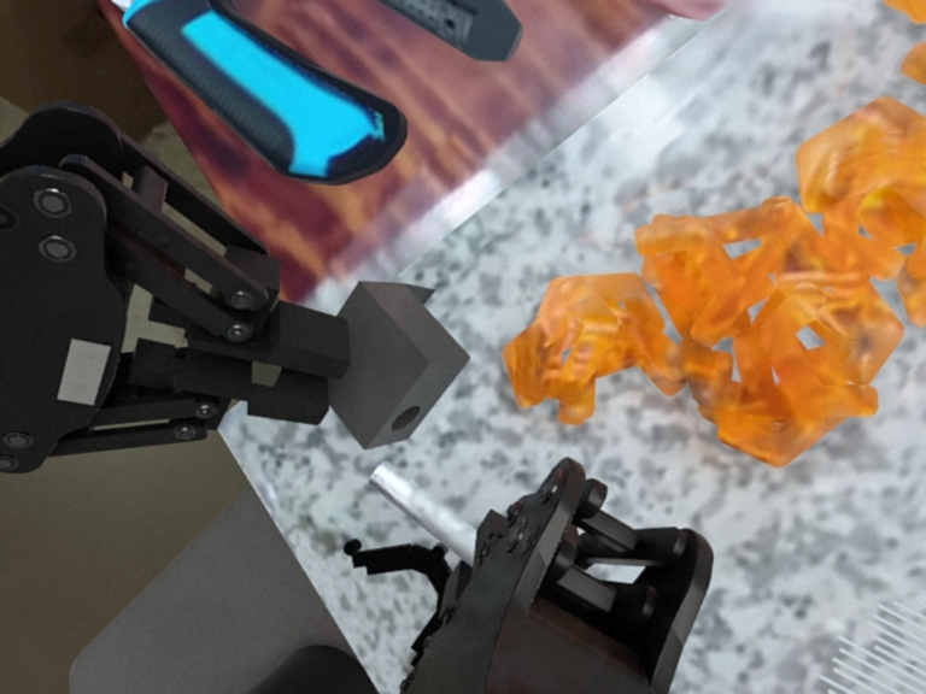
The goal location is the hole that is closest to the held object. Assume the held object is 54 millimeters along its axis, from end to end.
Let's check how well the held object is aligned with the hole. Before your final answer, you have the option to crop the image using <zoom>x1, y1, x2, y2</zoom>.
<zoom>250, 400, 500, 650</zoom>
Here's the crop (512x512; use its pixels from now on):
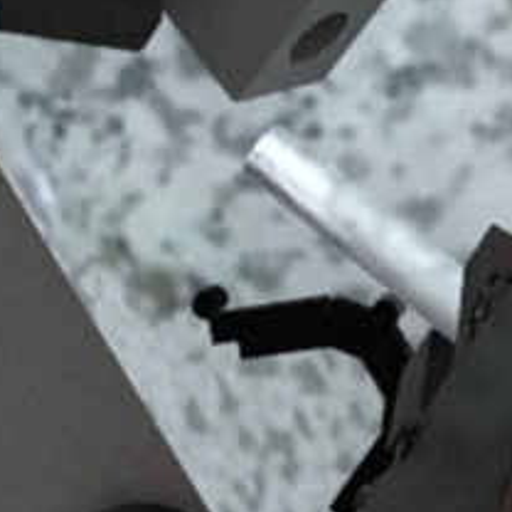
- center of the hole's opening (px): (318, 37)
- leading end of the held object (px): (263, 150)
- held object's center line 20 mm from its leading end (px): (381, 243)
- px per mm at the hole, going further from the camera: 2.6
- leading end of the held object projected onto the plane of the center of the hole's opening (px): (221, 95)
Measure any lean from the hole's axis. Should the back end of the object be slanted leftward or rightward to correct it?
It should be slanted leftward.
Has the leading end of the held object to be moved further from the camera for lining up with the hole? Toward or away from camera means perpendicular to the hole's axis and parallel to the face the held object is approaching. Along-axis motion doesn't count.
yes
